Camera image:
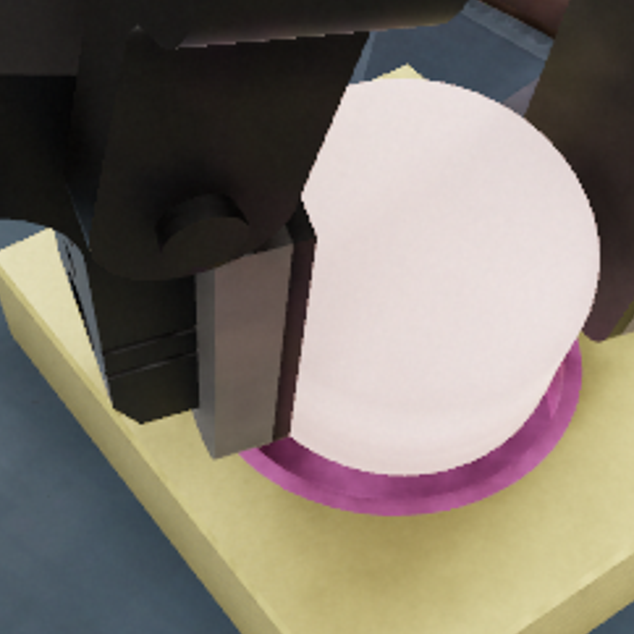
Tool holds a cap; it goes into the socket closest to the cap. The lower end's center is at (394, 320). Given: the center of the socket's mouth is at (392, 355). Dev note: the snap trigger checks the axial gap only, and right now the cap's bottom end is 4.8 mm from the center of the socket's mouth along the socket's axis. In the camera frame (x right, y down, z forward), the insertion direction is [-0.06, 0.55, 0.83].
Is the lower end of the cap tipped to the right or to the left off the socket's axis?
Left
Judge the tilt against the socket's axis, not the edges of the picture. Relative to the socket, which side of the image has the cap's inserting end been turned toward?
Left
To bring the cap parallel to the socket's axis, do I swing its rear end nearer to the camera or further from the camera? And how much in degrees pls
14.2° further
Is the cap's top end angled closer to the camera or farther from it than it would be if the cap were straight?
It's angled closer to the camera.
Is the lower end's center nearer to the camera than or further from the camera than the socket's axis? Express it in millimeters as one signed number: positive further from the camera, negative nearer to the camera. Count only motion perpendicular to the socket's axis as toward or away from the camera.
0.4
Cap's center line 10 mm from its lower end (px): (410, 269)
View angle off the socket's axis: 39.7°
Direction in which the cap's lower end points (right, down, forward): [-0.17, 0.32, 0.93]
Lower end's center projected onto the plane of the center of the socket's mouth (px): (393, 352)
